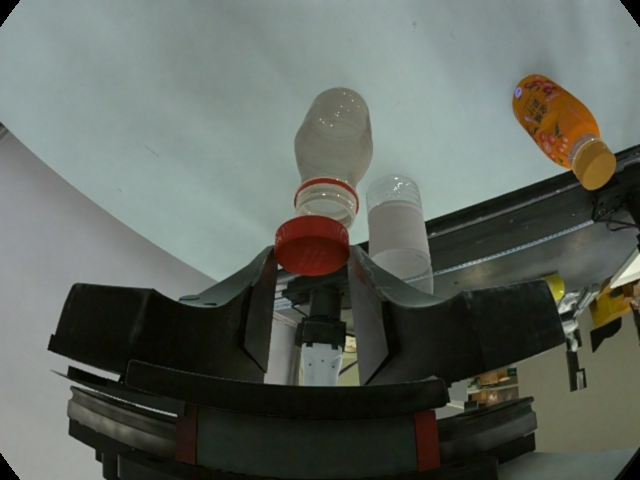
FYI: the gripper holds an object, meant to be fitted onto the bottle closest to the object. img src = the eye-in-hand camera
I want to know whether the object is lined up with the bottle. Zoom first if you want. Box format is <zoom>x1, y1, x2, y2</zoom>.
<zoom>260, 150, 390, 280</zoom>
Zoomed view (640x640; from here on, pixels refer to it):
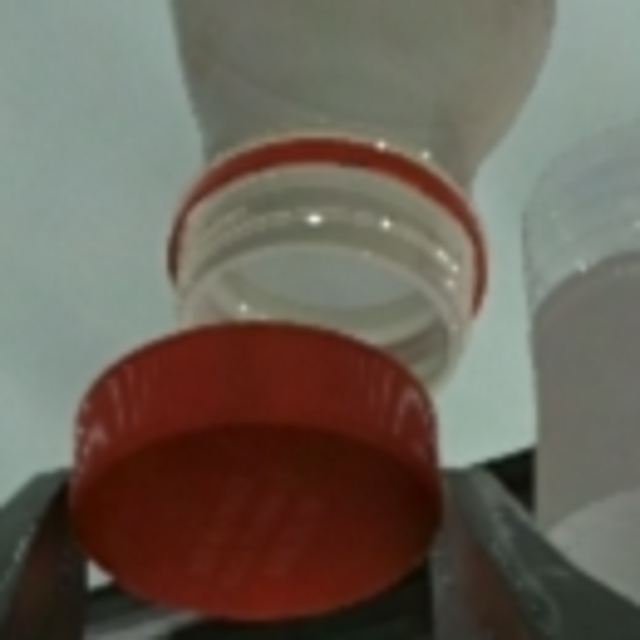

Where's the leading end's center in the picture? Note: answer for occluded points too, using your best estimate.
(256, 441)

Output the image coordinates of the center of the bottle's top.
(318, 344)

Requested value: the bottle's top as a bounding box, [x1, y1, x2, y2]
[177, 242, 462, 430]

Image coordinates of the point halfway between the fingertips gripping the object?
(256, 453)

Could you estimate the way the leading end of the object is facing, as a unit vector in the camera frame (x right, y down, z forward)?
[-0.03, -0.81, 0.59]

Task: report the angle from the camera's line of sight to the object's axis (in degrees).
53.6°

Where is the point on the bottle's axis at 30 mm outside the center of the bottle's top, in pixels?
(294, 559)

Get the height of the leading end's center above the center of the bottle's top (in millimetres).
17.5 mm

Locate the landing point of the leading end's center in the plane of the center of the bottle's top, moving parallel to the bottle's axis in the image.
(272, 321)

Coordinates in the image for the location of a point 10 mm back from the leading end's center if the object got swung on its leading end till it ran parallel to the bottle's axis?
(245, 517)

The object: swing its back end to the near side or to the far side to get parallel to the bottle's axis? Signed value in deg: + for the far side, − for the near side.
+1.0

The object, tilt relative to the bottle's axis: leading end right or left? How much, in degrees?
Left, 7.0°

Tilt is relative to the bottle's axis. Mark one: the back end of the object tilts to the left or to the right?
right

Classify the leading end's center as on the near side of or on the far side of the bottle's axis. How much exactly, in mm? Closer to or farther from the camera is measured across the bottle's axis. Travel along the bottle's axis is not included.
Near side, 3.1 mm
